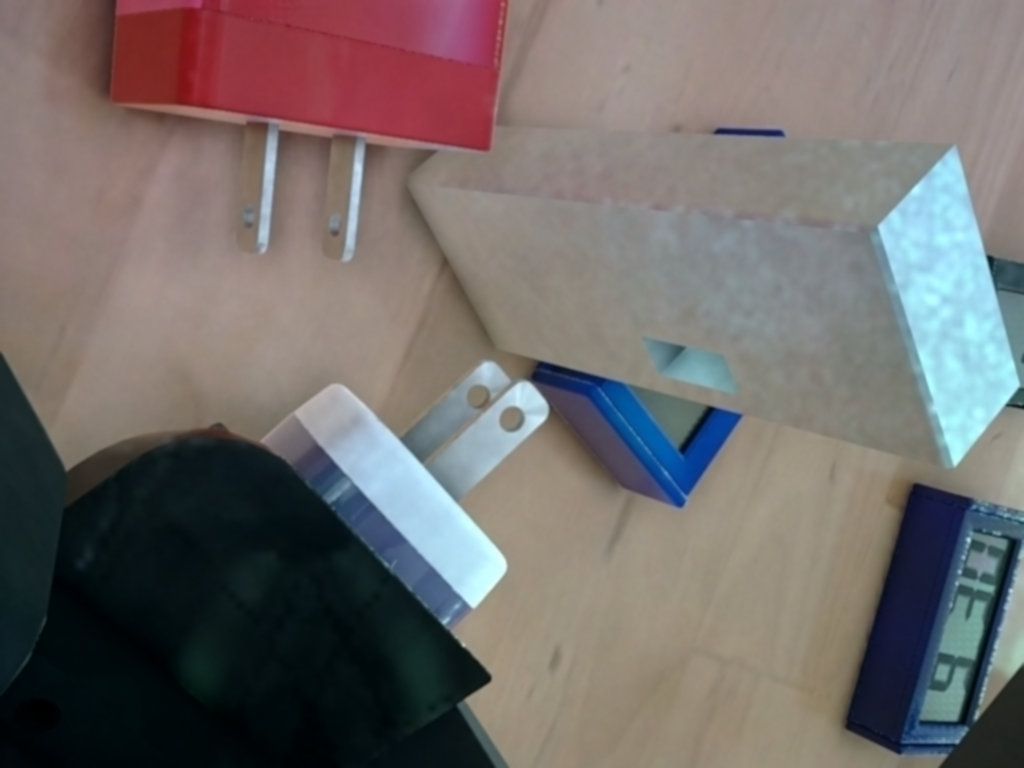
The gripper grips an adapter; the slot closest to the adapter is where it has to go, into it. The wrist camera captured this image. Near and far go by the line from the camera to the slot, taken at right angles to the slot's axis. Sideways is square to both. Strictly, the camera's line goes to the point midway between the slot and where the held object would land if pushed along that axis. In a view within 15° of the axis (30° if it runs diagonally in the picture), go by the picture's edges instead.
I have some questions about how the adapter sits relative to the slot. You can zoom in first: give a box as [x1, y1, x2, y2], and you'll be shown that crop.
[190, 100, 730, 640]
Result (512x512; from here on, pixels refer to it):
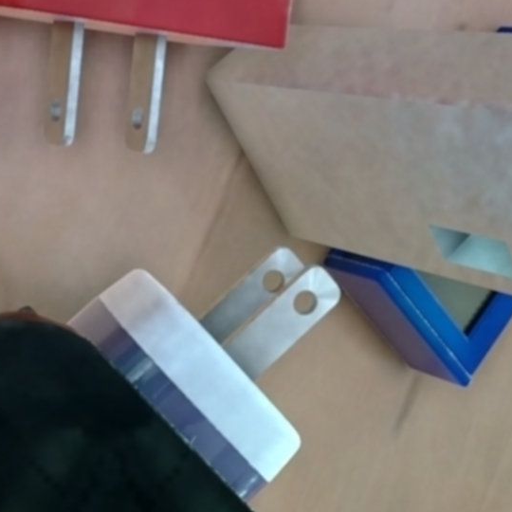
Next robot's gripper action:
Tilt the adapter's rear end 16 deg toward the viewer, pivoting on its leading end. Turn it 11 deg clockwise, as seen from its rear end. Move the adapter 14.0 mm toward the bottom of the picture. Then slide it straight in.
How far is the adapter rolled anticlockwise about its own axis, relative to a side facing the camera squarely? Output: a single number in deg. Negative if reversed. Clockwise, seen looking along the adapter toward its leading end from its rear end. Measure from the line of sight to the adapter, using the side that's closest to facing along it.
-23
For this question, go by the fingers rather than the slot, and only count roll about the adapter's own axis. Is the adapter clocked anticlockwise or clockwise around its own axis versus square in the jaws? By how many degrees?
7 deg anticlockwise
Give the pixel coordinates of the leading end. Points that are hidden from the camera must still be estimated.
x=312, y=266
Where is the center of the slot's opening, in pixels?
x=473, y=251
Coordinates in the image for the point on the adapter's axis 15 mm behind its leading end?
x=229, y=343
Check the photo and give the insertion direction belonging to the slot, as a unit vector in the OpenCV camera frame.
[0.67, -0.63, 0.39]
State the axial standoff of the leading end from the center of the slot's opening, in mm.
19.2
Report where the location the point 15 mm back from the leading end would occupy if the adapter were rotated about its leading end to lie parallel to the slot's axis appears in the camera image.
x=234, y=340
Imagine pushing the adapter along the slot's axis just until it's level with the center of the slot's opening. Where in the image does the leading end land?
x=403, y=180
